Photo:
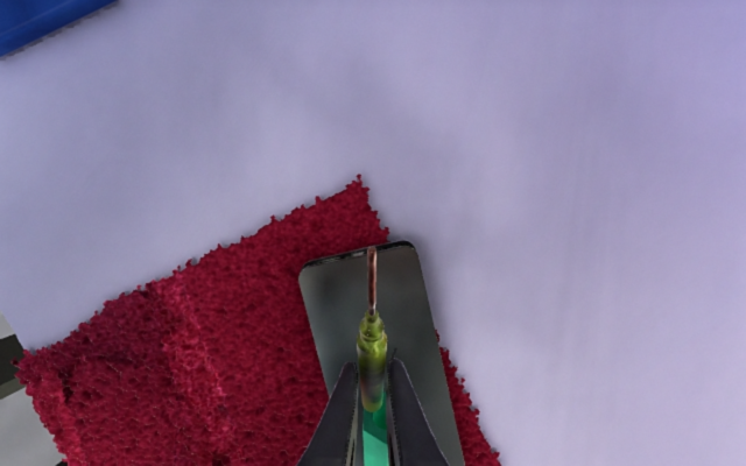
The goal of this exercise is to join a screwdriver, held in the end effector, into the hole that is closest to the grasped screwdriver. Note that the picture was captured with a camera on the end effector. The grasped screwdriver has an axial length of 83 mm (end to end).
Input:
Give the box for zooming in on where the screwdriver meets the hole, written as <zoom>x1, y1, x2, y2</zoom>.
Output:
<zoom>310, 340, 430, 460</zoom>
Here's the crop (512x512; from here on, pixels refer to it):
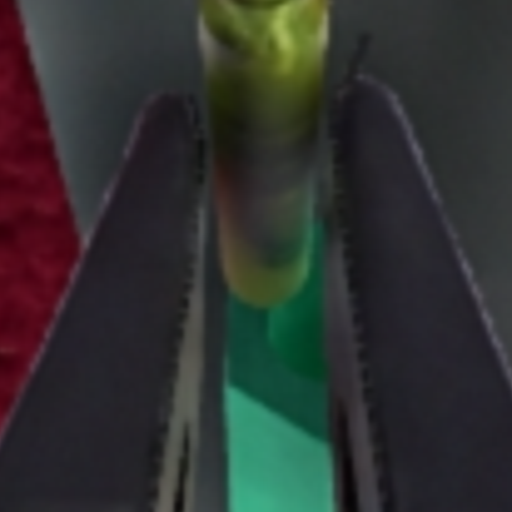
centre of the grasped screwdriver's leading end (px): [265, 261]
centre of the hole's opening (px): [324, 324]
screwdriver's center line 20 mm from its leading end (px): [265, 168]
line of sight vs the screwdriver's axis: 19.0°
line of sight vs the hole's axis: 30.8°
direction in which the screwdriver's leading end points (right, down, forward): [0.00, 0.76, 0.65]
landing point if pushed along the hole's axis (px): [266, 302]
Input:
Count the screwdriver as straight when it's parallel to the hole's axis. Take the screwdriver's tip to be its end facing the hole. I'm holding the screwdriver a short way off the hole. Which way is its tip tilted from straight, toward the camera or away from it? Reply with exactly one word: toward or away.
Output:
away
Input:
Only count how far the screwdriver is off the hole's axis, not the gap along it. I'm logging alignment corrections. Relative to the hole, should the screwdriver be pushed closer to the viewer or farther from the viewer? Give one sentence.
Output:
It should be pushed closer to the viewer.
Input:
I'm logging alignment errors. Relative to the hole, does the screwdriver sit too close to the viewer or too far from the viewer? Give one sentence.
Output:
It sits too far from the viewer.
